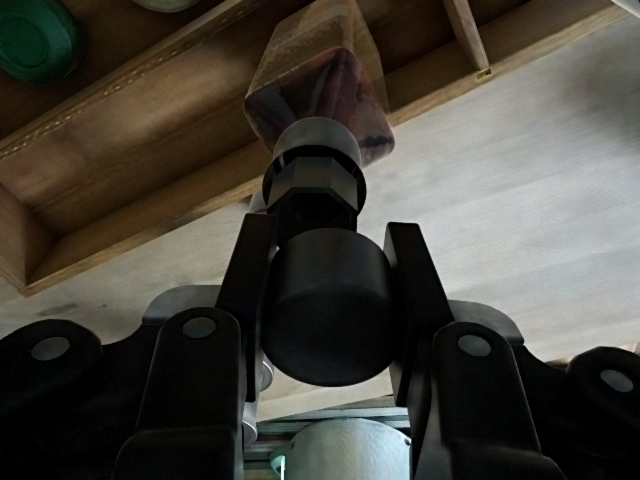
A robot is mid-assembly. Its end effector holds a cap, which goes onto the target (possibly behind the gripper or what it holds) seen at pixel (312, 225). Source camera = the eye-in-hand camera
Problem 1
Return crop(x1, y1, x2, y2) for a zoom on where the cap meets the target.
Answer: crop(180, 140, 470, 430)
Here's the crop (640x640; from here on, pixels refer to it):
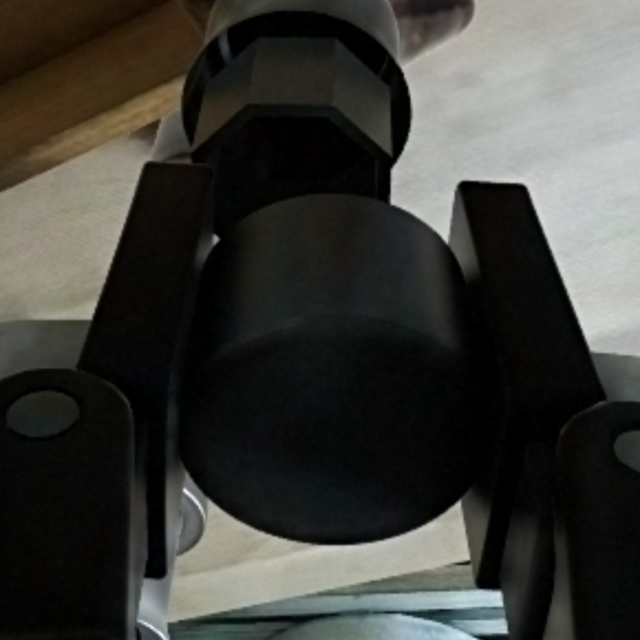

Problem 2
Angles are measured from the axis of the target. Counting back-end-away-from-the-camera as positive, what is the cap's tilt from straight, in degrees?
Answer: -2 degrees

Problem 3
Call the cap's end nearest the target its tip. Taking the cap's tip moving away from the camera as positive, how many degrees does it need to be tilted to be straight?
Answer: -2°

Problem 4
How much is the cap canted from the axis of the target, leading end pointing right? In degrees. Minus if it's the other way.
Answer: -1

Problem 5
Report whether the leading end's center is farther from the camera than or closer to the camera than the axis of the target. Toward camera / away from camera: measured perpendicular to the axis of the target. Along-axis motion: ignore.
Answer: farther

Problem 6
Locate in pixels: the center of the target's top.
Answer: [291, 189]

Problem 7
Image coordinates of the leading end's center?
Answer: [332, 307]

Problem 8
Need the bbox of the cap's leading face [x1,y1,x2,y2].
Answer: [195, 193, 468, 406]

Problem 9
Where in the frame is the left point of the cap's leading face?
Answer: [194, 300]

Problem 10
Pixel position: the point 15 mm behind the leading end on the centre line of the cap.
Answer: [331, 418]

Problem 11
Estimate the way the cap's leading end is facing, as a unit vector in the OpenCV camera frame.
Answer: [0.02, -0.57, 0.82]

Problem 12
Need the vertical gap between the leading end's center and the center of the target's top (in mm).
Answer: 12.8 mm

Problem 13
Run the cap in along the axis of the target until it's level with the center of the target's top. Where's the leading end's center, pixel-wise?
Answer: [334, 227]
